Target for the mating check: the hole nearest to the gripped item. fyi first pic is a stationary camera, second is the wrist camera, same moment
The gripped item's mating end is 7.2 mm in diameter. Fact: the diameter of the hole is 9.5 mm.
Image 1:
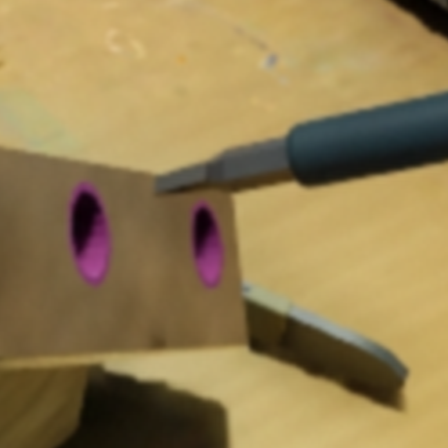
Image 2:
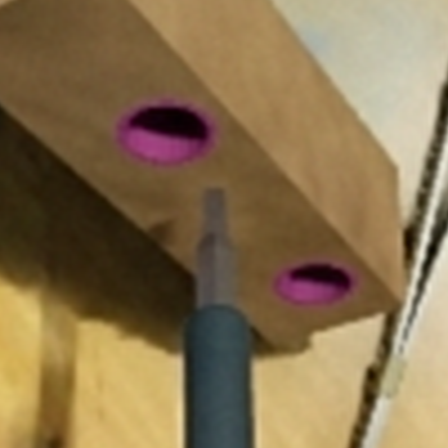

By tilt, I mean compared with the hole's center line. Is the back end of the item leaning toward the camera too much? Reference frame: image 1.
Yes
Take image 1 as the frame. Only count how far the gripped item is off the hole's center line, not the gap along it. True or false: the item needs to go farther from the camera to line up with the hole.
False
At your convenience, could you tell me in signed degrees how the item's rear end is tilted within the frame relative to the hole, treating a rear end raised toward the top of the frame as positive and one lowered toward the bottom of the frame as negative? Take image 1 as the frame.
+3°
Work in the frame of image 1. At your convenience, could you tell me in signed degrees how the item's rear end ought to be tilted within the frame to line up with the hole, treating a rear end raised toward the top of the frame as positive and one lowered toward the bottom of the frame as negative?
-3°
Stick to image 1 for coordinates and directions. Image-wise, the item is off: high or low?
High
